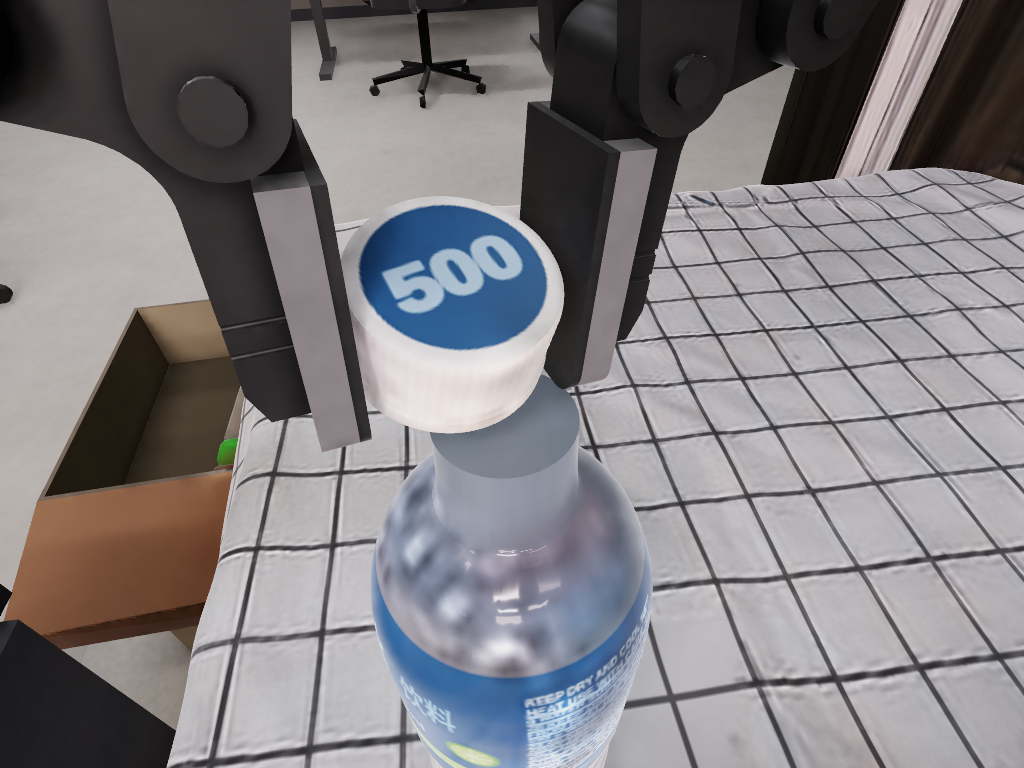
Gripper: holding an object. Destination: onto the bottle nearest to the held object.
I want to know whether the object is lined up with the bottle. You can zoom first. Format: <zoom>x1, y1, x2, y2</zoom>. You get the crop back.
<zoom>200, 210, 650, 660</zoom>
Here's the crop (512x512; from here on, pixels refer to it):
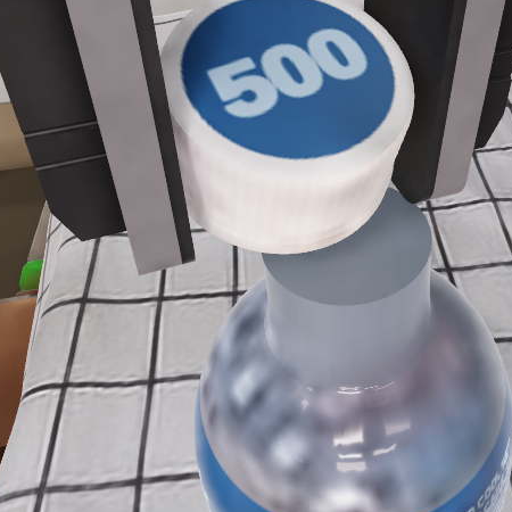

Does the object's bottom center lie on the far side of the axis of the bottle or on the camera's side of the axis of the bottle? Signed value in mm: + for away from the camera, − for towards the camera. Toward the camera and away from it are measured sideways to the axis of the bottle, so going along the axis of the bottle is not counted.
5.6

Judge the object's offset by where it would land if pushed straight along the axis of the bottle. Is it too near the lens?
No

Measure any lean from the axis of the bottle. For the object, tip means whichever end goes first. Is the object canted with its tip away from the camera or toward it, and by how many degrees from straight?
Tip away from the camera, 17.1°

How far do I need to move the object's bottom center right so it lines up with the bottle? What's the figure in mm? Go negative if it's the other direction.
8.3

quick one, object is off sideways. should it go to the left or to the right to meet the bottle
to the right

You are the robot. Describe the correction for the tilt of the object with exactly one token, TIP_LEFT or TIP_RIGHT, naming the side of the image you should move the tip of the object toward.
TIP_RIGHT
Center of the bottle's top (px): x=345, y=236
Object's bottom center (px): x=279, y=152
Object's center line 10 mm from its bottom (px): x=286, y=108
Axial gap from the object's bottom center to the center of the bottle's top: 12.3 mm
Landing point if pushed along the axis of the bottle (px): x=288, y=215
